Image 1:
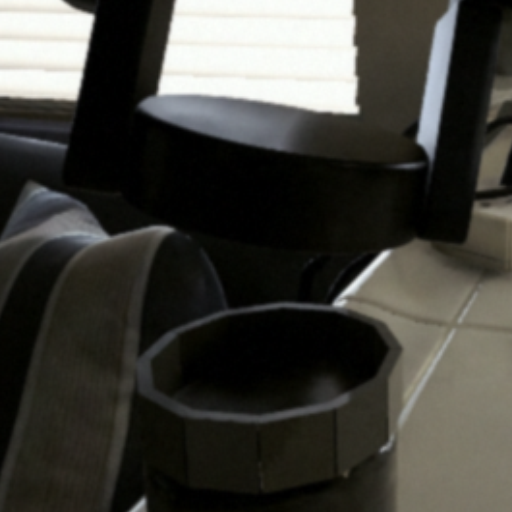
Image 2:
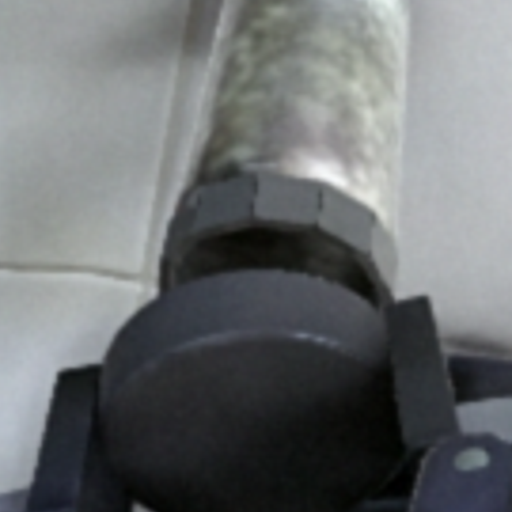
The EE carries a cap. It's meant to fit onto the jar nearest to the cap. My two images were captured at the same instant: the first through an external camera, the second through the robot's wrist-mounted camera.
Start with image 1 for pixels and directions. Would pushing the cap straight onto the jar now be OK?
Not yet. Tilt the cap's tail end 12° to the left and 3° nearer to the camera, pivoting on its leading end. Shift the cap 1 mm to the left and 7 mm nearer to the camera. Then push it straight on.
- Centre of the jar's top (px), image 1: (272, 352)
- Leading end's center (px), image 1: (274, 207)
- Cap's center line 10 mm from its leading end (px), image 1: (286, 144)
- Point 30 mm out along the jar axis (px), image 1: (264, 164)
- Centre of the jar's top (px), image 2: (273, 303)
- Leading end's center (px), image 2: (252, 380)
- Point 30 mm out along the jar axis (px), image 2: (250, 453)
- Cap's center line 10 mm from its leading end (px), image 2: (256, 429)
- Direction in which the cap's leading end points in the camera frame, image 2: [-0.06, -0.52, 0.85]
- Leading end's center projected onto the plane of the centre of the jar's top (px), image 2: (268, 275)
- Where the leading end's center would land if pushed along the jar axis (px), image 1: (279, 332)
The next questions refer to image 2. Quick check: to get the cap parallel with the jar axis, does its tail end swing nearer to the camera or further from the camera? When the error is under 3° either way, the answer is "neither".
Further
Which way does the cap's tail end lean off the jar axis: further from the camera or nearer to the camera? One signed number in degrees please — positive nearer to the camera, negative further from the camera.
+7
